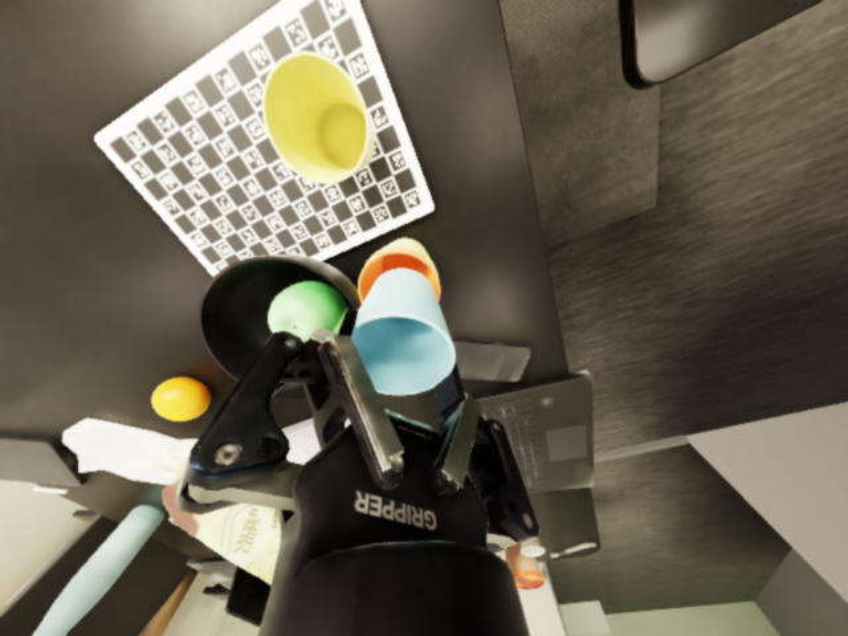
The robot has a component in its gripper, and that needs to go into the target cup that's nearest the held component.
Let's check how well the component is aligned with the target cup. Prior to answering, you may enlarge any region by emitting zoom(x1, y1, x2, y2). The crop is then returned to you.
zoom(290, 190, 490, 390)
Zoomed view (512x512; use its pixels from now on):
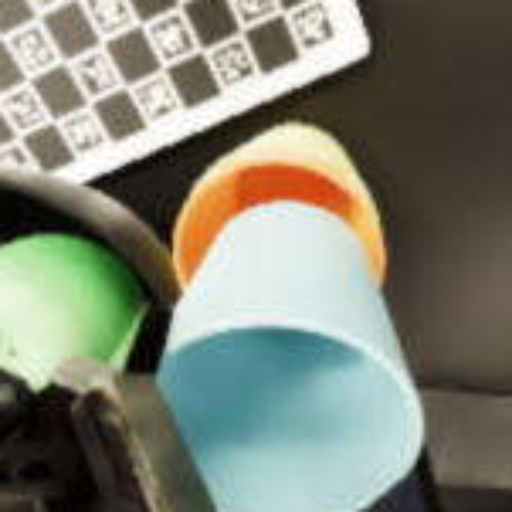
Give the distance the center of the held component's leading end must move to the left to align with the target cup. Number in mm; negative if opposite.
4.5
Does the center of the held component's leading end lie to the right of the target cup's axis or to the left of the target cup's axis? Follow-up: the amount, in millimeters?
Right, 4.5 mm
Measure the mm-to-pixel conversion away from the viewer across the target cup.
2.5
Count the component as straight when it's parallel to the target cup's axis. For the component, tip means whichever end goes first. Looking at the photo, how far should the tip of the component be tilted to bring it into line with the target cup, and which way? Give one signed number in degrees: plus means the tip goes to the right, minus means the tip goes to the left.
3°
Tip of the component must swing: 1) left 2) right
2
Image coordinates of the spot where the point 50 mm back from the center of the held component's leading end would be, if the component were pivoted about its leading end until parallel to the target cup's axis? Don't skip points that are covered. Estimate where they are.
[276, 343]
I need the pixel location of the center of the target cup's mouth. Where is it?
[279, 262]
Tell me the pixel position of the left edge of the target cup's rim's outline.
[179, 240]
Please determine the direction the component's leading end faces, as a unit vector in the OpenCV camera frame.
[-0.02, -0.61, 0.79]
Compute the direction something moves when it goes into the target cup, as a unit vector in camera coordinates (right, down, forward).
[0.01, -0.49, 0.87]
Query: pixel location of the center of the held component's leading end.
[290, 272]
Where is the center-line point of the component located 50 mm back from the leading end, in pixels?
[281, 362]
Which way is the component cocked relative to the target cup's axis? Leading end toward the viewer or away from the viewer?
Toward
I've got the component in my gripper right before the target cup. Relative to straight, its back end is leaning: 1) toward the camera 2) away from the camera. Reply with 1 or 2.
2
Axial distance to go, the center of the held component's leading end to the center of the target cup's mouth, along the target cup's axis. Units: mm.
Hard to tell from this far: probably 0 to 9 mm. A closer look would help.
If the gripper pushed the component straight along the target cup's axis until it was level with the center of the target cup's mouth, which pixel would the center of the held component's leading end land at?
[291, 266]
